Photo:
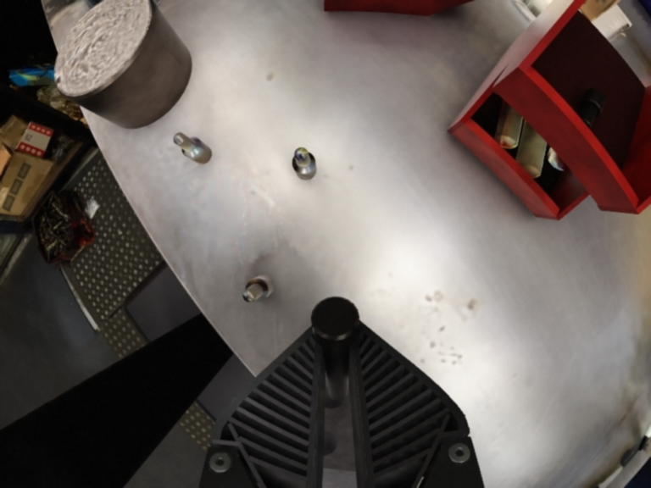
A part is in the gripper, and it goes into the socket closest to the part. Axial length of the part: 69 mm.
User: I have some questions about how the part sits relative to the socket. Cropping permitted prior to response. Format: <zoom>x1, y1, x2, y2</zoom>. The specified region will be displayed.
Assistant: <zoom>290, 330, 390, 430</zoom>
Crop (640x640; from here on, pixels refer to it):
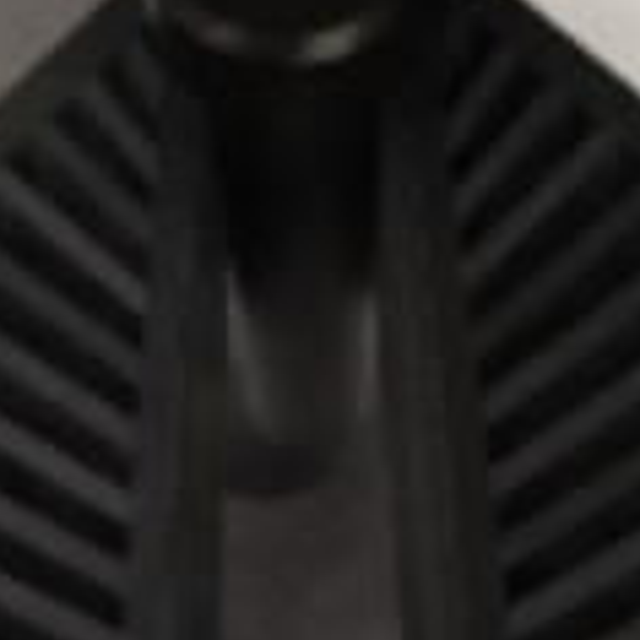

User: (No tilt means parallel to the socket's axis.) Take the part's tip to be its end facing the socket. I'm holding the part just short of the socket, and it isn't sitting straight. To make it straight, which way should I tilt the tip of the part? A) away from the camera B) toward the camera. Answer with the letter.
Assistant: B

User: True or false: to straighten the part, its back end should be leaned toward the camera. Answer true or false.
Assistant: false
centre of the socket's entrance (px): [260, 427]
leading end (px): [310, 399]
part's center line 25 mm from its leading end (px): [305, 282]
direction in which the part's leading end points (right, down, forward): [0.05, 0.68, 0.73]
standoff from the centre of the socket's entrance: 3.5 mm
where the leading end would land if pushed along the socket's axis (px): [308, 432]
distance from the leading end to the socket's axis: 3.3 mm
